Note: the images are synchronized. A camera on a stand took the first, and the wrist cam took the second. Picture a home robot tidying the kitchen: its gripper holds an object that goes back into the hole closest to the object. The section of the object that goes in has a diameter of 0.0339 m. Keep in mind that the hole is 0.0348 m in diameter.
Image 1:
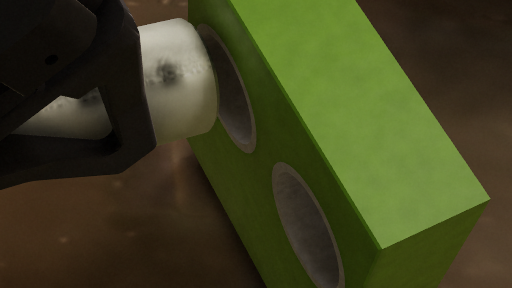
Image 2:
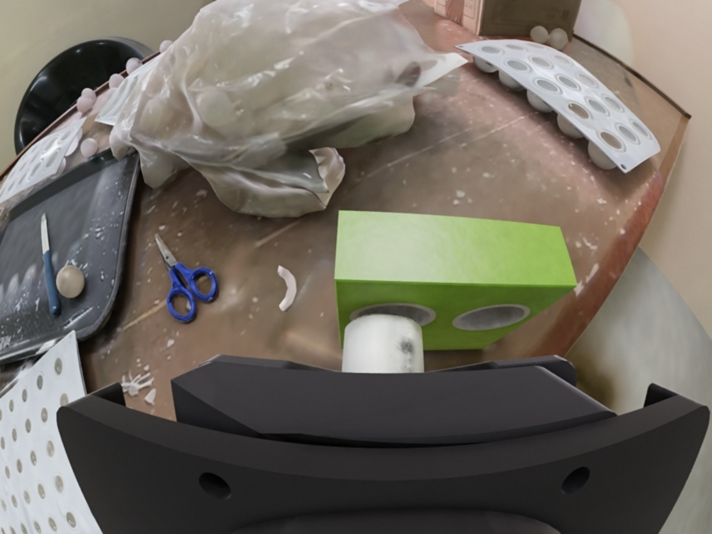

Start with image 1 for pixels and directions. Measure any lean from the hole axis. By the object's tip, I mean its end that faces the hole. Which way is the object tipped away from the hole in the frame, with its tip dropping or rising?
dropping

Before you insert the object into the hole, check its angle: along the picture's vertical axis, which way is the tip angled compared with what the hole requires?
Down

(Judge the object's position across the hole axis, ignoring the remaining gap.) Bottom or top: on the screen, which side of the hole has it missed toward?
top

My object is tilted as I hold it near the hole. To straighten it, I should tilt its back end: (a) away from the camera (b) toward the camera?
a

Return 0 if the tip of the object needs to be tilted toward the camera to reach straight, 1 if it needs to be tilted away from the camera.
0

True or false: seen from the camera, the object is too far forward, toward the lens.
True
